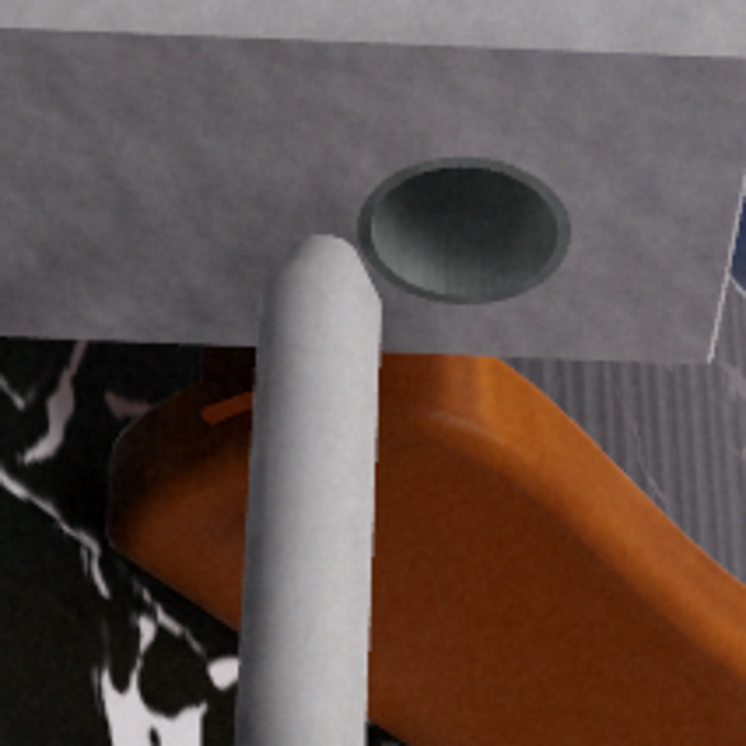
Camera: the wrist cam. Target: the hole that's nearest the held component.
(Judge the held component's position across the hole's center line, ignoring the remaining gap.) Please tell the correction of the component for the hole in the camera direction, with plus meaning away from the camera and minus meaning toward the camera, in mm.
+4.7 mm
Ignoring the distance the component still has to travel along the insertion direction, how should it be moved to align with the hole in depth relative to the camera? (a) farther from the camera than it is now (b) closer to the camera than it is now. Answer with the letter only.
a
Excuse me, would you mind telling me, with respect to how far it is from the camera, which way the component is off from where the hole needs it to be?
Too near the camera
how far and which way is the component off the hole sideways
9.5 mm left
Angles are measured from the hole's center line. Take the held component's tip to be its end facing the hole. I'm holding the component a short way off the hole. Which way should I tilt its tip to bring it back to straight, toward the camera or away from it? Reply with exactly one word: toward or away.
away
